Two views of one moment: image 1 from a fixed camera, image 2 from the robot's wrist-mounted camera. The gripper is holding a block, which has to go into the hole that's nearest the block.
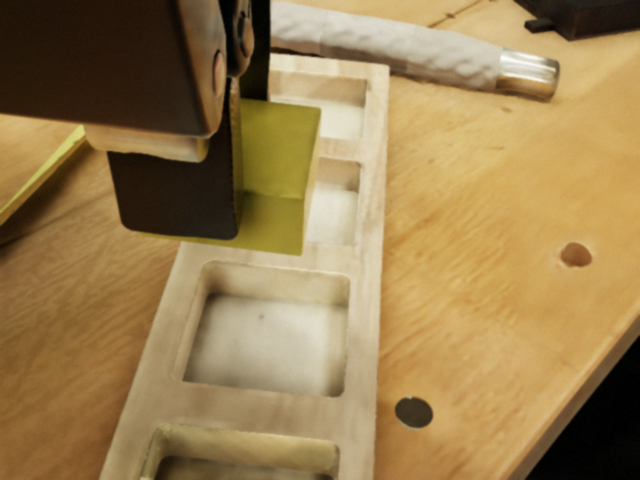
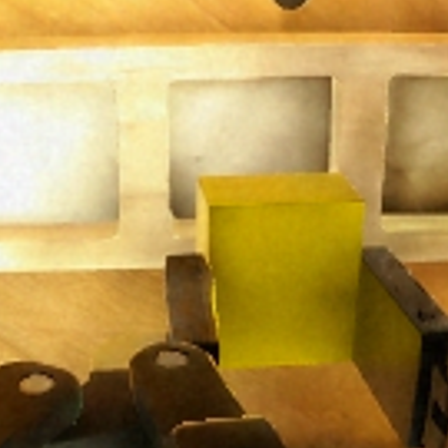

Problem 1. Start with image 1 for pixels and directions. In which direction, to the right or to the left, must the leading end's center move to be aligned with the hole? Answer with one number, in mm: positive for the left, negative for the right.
-8

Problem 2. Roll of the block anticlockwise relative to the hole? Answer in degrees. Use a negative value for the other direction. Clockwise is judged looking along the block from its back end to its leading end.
-1

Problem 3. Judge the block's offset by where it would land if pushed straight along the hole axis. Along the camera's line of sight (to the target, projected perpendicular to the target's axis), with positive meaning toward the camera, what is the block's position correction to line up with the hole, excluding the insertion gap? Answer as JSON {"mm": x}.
{"mm": 2}

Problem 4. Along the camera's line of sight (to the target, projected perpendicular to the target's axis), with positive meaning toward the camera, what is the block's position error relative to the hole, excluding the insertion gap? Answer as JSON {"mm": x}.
{"mm": -2}

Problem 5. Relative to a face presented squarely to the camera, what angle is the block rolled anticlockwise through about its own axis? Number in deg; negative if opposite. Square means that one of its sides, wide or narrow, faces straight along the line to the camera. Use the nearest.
-11

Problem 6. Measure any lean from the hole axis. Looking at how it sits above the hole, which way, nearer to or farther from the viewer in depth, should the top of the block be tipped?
Away from the viewer
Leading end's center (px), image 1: [233, 199]
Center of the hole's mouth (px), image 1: [267, 323]
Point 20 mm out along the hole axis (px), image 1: [270, 262]
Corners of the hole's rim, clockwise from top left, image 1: [204, 259], [352, 275], [343, 399], [168, 380]
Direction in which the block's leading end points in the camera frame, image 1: [-0.07, 0.70, 0.71]
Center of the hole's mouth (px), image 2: [253, 159]
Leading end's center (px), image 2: [268, 252]
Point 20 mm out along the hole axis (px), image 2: [262, 186]
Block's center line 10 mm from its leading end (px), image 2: [278, 273]
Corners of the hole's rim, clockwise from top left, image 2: [164, 78], [339, 75], [335, 234], [169, 239]
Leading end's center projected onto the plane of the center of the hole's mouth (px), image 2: [250, 192]
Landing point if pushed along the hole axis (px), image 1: [234, 318]

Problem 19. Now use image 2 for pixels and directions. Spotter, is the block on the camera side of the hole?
No
